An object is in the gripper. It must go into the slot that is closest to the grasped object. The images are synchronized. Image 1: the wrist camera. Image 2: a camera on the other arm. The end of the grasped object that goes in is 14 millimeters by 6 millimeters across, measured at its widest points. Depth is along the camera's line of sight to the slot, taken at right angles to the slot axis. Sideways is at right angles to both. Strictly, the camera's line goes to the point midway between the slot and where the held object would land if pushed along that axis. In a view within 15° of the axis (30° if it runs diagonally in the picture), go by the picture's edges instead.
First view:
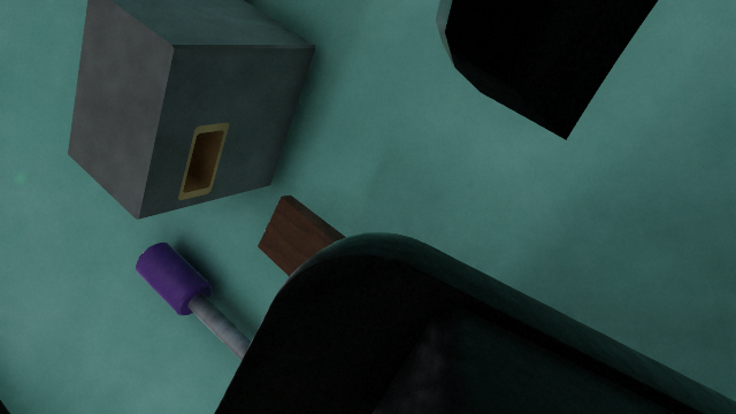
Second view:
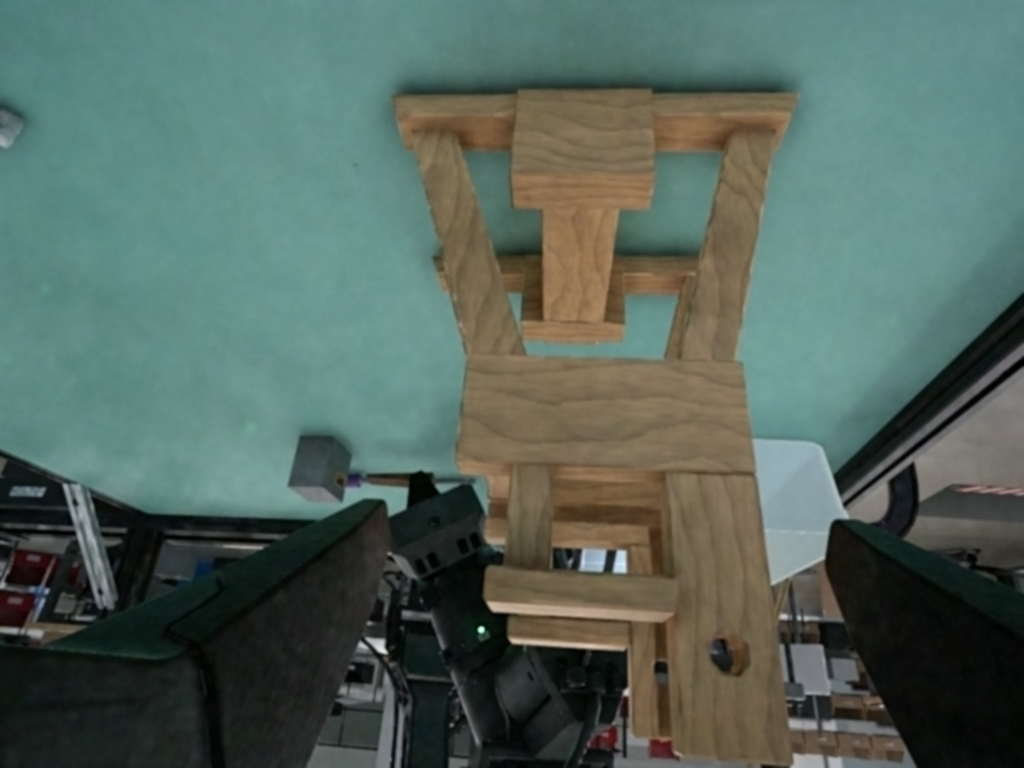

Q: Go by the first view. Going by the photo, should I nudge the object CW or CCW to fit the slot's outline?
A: Nudge it 9° CCW.
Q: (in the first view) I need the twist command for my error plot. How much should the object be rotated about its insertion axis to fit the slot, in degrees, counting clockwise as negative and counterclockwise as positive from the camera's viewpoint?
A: 9°
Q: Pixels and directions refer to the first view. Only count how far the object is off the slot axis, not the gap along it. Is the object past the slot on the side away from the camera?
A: Yes
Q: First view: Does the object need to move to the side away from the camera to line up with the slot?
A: No
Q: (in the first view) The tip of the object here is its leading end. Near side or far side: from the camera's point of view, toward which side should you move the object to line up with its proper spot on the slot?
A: Near side
